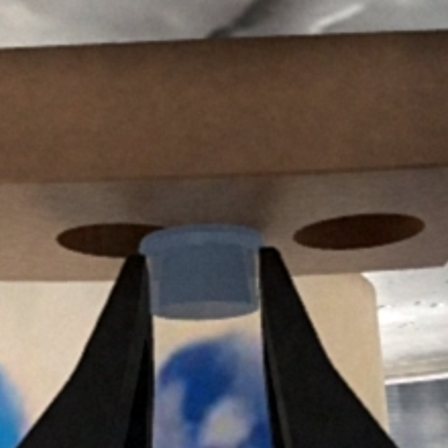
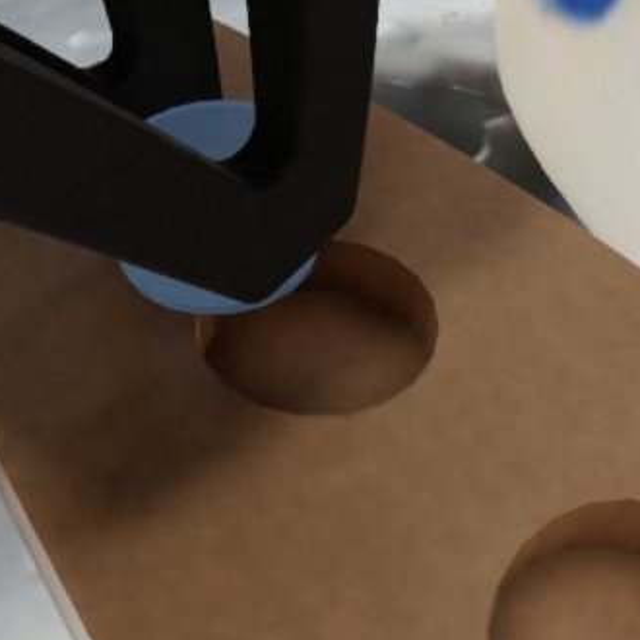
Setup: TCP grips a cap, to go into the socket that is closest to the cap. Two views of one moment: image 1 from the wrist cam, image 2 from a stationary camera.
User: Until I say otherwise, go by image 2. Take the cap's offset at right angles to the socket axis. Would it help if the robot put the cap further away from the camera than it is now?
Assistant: No

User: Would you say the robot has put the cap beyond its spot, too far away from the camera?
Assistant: Yes

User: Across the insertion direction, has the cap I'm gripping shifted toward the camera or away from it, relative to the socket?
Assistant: It has shifted away from the camera.

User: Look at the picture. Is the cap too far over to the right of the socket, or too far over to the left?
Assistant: left

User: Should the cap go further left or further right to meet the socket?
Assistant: right
